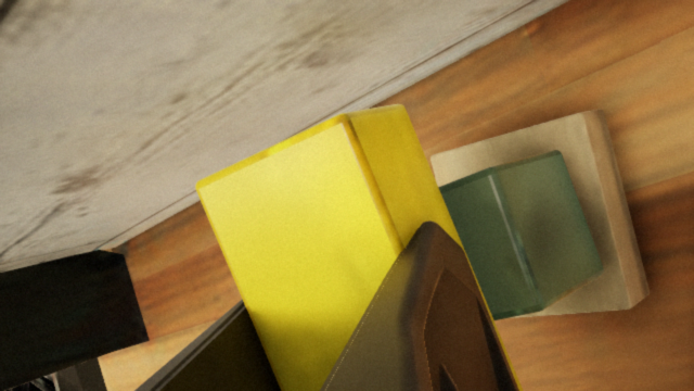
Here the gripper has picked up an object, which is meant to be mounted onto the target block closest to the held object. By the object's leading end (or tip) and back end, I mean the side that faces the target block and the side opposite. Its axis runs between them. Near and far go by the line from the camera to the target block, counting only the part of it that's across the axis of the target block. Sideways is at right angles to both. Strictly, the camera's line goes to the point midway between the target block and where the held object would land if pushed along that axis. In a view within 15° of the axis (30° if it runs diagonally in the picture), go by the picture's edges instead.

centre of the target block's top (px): [455, 256]
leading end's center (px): [398, 277]
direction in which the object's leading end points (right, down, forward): [0.37, -0.17, 0.91]
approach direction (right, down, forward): [0.67, -0.16, 0.72]
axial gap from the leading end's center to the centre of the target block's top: 14.1 mm
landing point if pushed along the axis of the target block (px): [440, 260]
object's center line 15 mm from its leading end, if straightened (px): [345, 298]
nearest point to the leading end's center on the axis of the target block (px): [413, 273]
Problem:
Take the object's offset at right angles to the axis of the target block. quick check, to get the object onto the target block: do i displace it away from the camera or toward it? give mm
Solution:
toward the camera, 4.0 mm
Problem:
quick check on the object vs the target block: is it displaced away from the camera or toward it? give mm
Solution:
away from the camera, 4.0 mm
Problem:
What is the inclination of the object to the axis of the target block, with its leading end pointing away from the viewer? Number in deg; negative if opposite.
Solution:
19.0
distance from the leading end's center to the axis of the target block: 4.0 mm
